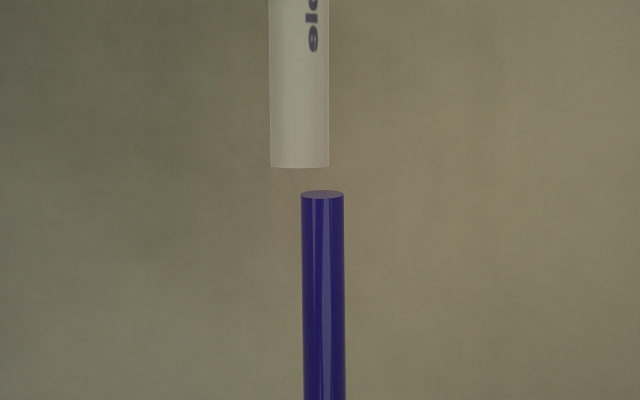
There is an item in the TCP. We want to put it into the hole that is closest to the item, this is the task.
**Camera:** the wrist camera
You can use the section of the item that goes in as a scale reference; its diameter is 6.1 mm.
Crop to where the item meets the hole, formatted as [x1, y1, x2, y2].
[170, 80, 490, 400]
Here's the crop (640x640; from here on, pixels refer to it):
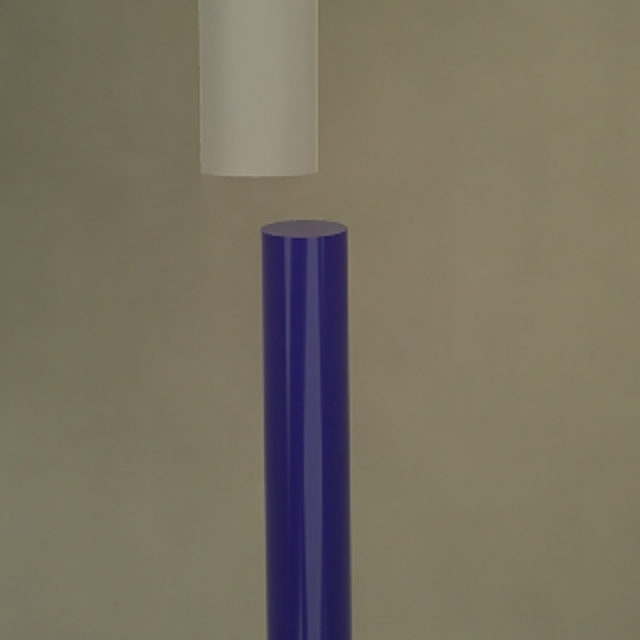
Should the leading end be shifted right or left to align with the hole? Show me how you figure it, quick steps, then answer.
Leading end at [304, 228], hole at [259, 171]
Gap along the axis ≈ 3.7 mm
Pushed straight in, it lands at [304, 174]
Its miss has a component of 44.6 px right
Scale that way ≈ 14.45 px/mm
Offset = 44.6 / 14.45 = 3.1 mm
Final answer: Left
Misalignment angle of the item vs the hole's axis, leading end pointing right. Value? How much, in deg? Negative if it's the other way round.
-1
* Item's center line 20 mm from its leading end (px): [307, 501]
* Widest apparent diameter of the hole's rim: 97 px
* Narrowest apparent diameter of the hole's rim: 8 px
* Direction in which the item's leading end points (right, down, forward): [-0.01, -0.98, -0.21]
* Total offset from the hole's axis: 4.3 mm
